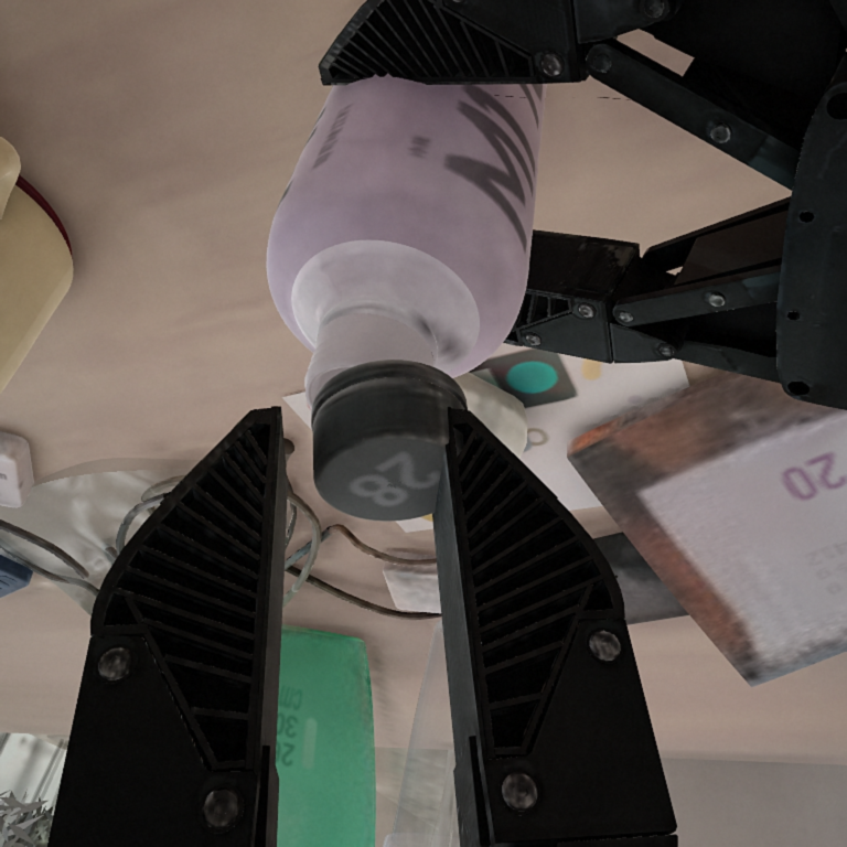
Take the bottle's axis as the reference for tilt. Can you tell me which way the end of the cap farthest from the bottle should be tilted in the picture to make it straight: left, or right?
Left
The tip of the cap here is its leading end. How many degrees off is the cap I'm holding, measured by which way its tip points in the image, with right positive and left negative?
-13°
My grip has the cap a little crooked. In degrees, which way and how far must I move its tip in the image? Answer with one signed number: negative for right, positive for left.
-13°
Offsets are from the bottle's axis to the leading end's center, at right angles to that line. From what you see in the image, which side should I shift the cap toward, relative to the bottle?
The left
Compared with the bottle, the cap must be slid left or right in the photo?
Left
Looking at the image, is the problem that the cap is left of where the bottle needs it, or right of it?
It's right of it.
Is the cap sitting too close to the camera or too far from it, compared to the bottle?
Too close
